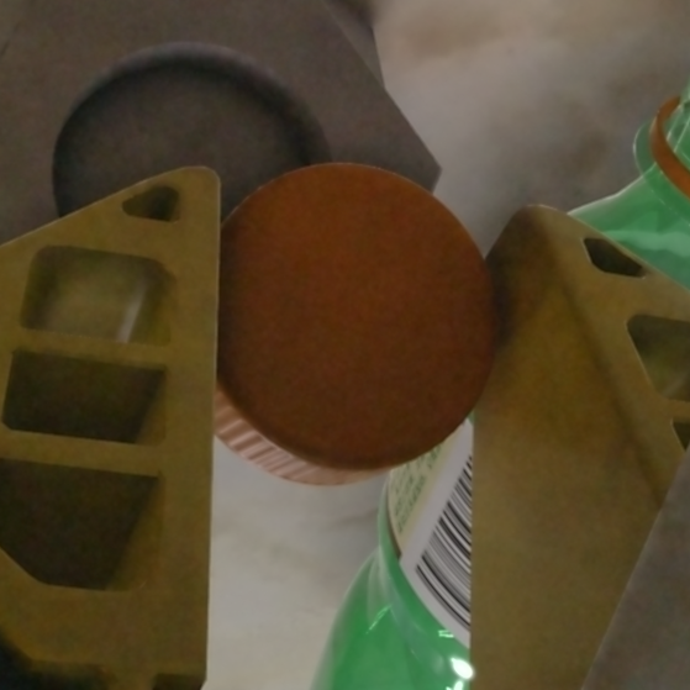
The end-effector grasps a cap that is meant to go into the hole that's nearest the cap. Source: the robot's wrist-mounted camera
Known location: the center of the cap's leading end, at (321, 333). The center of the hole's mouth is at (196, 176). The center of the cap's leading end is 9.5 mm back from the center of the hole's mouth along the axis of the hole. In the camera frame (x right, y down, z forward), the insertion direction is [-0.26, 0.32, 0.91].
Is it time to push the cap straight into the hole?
Not yet. Move the cap 11.4 mm left and 18.5 mm toward the top of the picture. Then guide it straight in.
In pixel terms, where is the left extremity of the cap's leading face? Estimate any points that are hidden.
(174, 326)
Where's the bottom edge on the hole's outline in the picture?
(193, 318)
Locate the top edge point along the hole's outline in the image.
(200, 42)
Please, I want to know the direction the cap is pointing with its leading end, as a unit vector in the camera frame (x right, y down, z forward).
[-0.24, 0.33, 0.91]
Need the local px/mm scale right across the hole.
9.0
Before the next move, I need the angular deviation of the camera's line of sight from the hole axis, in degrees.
19 degrees
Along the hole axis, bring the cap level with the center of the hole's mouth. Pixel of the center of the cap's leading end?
(297, 349)
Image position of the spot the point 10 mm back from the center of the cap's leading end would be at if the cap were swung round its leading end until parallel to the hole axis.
(349, 315)
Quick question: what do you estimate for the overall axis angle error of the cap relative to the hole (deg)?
1 degree
